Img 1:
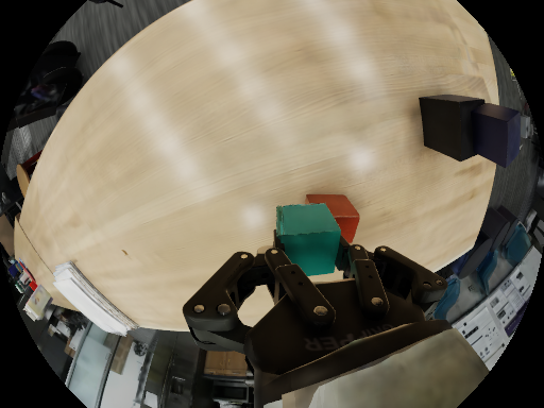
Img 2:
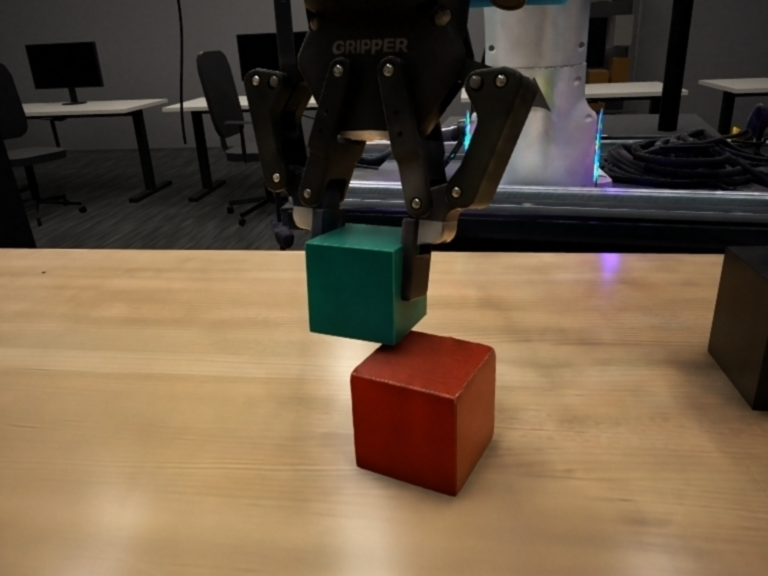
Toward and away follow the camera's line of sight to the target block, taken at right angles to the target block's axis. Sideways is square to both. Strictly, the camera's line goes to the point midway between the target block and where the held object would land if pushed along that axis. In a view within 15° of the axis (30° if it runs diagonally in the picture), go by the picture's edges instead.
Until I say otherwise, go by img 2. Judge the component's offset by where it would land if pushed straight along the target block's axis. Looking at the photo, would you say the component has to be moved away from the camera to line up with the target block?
No
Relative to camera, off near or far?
Far
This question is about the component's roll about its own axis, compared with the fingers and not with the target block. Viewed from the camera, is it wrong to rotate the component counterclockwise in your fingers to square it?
Yes
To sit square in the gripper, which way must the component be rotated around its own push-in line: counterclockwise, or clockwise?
It must be rotated clockwise, by 5 degrees.
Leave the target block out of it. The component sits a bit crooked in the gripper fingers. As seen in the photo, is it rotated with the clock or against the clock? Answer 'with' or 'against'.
against
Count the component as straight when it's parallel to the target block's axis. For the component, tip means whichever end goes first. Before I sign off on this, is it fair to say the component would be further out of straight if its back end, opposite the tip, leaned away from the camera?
Yes
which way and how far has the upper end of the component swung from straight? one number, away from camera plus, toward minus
+4°
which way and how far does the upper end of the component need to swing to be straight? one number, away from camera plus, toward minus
-4°
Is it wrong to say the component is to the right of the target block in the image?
Yes
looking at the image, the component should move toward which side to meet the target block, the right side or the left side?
the right side
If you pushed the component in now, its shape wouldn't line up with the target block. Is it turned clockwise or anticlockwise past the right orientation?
It's turned anticlockwise past it.
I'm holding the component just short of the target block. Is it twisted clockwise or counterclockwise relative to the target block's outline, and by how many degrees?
Counterclockwise, 5 degrees.
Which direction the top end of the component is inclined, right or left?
It is inclined to the right.
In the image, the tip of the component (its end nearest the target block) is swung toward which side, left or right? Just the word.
left
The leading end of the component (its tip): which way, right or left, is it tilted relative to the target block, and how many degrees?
Left, 2°
